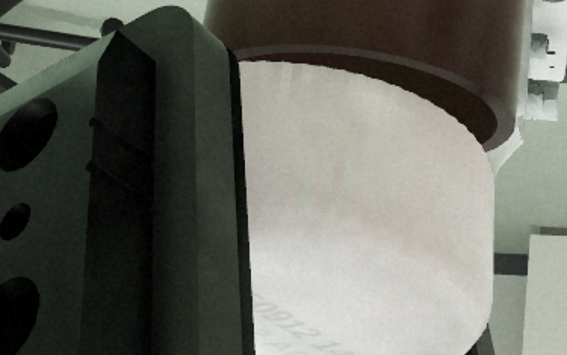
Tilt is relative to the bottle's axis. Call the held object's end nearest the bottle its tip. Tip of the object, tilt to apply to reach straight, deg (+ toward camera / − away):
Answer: 13.0°

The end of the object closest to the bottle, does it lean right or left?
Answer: It leans left.

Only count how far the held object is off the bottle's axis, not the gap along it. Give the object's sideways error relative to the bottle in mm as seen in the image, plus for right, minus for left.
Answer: -5.1 mm

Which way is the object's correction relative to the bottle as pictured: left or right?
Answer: Right
